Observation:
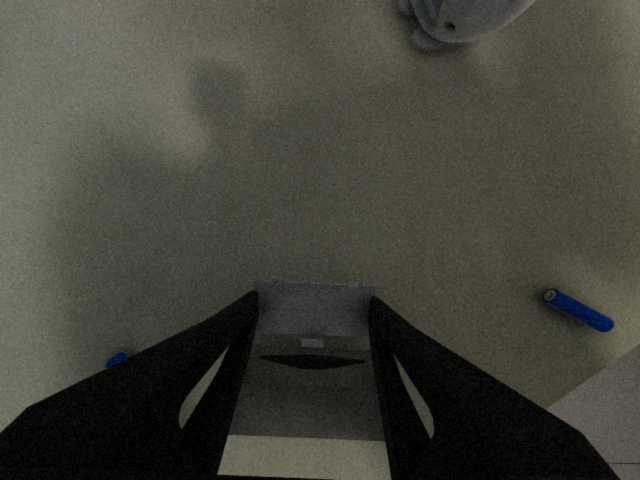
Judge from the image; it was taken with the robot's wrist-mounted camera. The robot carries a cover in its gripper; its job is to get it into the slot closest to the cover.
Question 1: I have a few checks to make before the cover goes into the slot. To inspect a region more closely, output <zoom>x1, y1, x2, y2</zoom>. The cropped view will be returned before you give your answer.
<zoom>180, 200, 400, 420</zoom>
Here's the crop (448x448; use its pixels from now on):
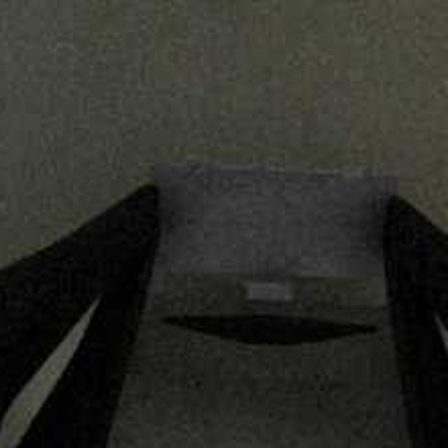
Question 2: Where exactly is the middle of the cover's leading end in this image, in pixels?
[269, 292]
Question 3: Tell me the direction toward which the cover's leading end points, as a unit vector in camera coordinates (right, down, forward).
[-0.04, 0.93, 0.36]
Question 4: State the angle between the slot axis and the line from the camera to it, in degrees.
46°
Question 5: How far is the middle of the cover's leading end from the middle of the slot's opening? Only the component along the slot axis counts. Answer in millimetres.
21.3 mm
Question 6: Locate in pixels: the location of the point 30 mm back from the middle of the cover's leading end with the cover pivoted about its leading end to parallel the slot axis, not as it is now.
[274, 188]
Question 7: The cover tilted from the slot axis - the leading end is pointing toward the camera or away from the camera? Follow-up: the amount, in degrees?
away, 5°
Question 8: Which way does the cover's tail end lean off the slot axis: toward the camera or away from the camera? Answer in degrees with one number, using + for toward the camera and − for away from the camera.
5
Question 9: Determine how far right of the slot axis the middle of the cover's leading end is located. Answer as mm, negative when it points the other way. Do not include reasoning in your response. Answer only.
-0.3
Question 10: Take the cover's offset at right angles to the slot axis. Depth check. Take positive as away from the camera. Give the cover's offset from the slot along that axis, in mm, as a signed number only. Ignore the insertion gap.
-10.1
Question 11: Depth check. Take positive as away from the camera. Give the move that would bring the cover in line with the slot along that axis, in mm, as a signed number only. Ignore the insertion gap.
+10.1
